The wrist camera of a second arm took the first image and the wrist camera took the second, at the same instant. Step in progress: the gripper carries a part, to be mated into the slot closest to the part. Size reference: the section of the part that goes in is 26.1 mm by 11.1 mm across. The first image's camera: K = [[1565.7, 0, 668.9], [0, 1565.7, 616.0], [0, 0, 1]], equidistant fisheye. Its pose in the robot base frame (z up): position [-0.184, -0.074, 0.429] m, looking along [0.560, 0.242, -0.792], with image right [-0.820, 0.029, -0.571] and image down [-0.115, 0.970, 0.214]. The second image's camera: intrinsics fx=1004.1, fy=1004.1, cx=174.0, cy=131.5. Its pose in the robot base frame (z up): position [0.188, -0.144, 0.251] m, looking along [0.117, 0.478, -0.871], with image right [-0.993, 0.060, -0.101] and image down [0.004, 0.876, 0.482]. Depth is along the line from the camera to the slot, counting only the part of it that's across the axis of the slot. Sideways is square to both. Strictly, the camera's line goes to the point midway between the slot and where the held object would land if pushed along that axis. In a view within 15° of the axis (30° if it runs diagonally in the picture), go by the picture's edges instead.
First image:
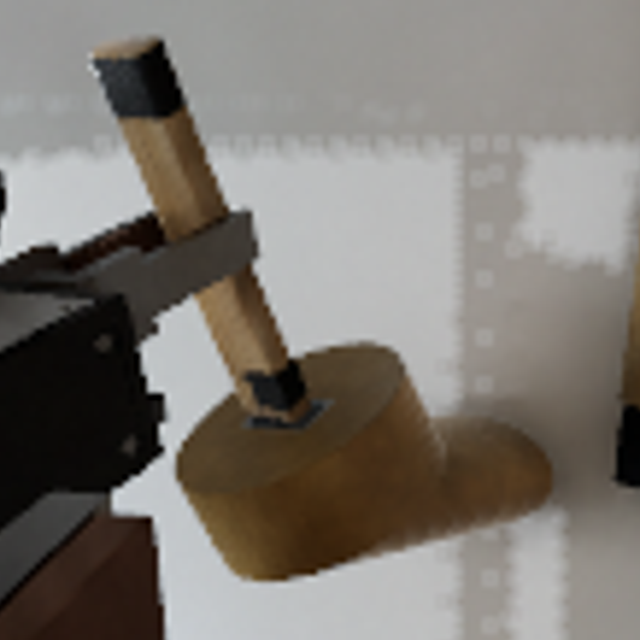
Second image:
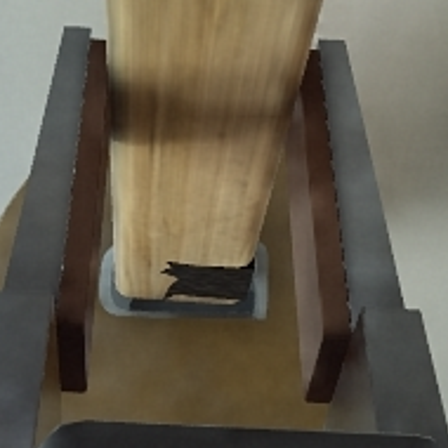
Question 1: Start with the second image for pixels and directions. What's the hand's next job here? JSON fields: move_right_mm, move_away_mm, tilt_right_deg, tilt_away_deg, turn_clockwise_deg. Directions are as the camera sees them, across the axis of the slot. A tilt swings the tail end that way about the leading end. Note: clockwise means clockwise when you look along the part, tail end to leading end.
{"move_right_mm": 0.6, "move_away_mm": 1.4, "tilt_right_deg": -7, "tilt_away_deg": 4, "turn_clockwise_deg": 0}
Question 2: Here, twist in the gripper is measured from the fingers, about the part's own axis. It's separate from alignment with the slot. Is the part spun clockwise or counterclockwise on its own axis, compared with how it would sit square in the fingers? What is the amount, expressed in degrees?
clockwise, 1 degree
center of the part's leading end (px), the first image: (278, 409)
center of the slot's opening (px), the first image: (286, 414)
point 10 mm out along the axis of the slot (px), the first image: (273, 389)
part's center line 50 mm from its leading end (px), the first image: (224, 286)
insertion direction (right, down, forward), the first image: [0.31, 0.74, 0.60]
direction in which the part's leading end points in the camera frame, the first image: [0.20, 0.70, 0.69]
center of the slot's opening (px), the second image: (182, 278)
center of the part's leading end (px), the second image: (179, 279)
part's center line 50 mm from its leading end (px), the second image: (193, 161)
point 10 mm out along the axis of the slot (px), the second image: (178, 257)
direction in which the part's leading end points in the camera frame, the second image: [-0.04, 0.50, 0.87]
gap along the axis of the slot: 3 mm
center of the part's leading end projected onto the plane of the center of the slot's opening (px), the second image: (181, 285)
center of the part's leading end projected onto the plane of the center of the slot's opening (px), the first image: (282, 417)
